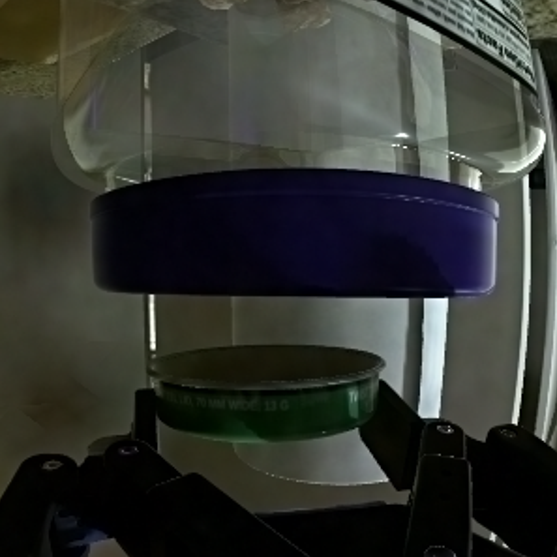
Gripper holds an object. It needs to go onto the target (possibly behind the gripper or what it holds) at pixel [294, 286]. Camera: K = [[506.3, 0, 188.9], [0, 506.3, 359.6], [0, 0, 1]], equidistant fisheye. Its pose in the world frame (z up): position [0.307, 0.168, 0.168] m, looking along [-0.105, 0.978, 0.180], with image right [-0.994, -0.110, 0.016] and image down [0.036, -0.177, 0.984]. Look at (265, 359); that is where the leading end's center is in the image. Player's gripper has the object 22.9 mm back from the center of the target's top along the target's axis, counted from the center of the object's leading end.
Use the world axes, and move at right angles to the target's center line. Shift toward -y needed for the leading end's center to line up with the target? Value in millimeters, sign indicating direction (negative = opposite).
10

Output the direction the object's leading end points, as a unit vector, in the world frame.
[0.02, 0.03, -1.00]

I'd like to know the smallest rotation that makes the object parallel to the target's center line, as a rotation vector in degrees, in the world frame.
[-2, 1, 0]

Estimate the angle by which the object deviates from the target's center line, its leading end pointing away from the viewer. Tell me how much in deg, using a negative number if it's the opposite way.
1

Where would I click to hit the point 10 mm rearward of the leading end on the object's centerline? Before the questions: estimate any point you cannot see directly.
(265, 390)

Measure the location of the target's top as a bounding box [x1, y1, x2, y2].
[97, 281, 491, 299]

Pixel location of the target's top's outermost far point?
(290, 281)

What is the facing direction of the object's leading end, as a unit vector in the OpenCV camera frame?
[-0.04, -0.99, -0.15]

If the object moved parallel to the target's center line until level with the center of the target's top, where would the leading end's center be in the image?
(265, 285)

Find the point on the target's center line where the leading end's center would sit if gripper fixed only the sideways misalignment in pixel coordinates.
(293, 363)

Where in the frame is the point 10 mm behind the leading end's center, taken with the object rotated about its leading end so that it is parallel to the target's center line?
(264, 390)
